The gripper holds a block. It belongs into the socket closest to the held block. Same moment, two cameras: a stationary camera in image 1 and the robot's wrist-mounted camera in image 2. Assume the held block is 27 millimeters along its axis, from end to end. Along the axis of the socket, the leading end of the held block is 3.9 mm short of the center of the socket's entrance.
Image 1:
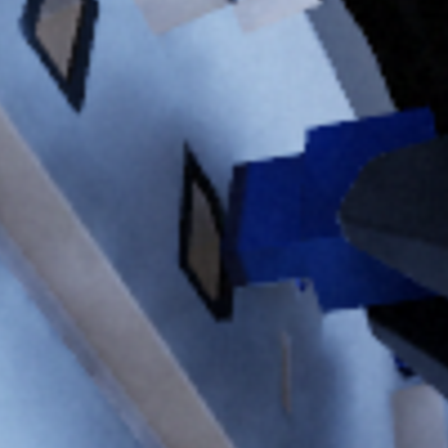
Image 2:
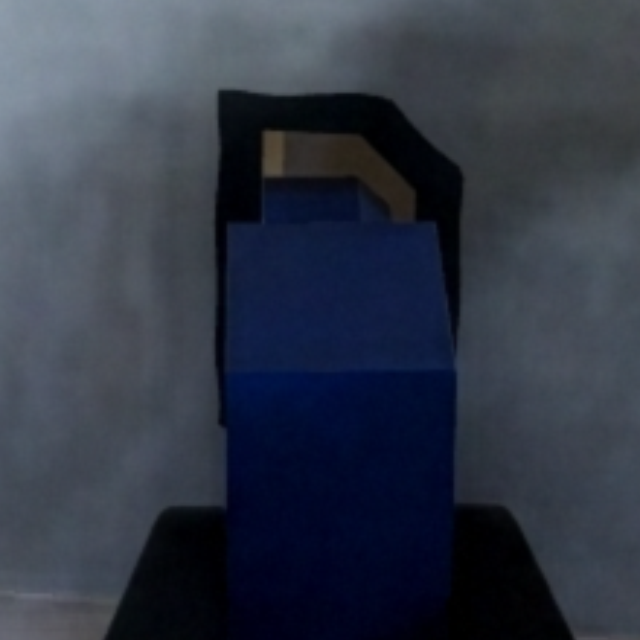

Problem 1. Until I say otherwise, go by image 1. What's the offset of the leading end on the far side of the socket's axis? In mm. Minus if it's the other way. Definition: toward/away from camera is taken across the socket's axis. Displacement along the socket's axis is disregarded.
-0.3
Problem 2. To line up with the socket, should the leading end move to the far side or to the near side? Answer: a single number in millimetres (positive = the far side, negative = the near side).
0.3
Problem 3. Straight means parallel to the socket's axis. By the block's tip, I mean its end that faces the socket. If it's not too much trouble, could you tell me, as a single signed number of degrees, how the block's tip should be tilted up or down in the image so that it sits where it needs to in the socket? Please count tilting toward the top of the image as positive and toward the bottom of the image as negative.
-9.6°
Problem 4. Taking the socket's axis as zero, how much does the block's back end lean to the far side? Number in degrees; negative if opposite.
0.6
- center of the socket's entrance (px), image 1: [208, 240]
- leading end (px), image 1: [235, 230]
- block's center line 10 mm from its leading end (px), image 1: [311, 218]
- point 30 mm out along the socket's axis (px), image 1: [429, 163]
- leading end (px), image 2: [325, 294]
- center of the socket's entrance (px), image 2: [336, 268]
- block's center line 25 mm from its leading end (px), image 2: [337, 524]
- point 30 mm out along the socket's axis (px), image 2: [275, 490]
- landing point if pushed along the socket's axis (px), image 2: [332, 270]
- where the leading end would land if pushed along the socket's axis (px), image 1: [207, 239]
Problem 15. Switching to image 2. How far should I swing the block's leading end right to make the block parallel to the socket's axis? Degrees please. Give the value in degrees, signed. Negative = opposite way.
8.9
